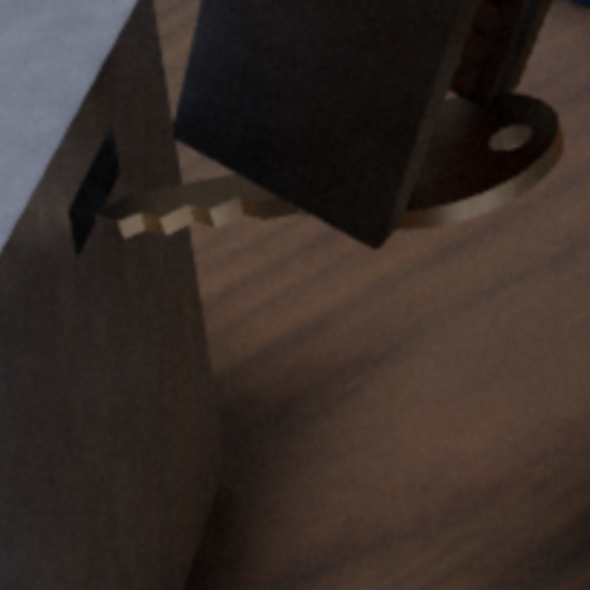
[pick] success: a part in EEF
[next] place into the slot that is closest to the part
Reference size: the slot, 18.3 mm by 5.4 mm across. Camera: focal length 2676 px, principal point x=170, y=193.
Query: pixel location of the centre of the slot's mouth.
x=95, y=190
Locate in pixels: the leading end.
x=98, y=221
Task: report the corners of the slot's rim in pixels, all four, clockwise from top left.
x=112, y=124, x=120, y=172, x=77, y=260, x=68, y=210
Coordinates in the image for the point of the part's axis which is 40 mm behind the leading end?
x=502, y=149
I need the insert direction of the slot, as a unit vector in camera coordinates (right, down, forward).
[-0.97, 0.03, 0.25]
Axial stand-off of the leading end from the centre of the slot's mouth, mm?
1.5 mm
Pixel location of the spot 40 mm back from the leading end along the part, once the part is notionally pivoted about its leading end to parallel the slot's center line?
x=515, y=209
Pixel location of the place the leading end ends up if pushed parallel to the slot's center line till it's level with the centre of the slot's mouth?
x=82, y=222
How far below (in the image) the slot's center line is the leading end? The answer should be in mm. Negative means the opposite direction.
3.0
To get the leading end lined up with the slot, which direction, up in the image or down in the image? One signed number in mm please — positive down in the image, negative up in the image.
-3.0
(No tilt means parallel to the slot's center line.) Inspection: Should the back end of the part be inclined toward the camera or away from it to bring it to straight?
The back end should be inclined 5° away from the camera.
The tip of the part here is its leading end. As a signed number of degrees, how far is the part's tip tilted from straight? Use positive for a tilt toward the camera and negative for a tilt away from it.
-5°
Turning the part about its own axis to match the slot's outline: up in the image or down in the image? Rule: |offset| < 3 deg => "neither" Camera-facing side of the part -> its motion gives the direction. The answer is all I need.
neither
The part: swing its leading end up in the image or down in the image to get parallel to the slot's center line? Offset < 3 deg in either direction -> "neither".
Up
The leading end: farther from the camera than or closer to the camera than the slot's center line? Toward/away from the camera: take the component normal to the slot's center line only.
Closer
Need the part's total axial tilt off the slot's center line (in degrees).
10 deg
